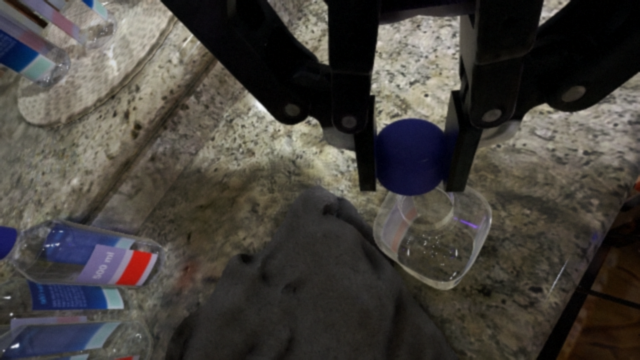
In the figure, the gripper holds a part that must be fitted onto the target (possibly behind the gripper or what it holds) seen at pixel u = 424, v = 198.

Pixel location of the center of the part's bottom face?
(408, 168)

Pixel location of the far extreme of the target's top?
(419, 173)

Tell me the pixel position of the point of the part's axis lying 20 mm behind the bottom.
(410, 138)

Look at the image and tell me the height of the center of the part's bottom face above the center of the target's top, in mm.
9 mm

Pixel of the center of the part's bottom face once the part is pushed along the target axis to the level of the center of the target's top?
(410, 175)

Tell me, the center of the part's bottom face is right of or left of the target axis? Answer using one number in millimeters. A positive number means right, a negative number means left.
-4

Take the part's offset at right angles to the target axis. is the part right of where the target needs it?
no

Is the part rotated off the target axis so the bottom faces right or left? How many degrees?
Left, 9.3°

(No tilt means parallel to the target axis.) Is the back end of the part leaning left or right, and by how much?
Right, 9.3°

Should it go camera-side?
Yes.

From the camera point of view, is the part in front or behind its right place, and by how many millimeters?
Behind, 13 mm

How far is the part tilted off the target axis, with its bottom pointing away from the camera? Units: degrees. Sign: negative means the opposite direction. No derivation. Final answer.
-14.1

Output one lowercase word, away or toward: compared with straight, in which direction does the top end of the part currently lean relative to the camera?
away
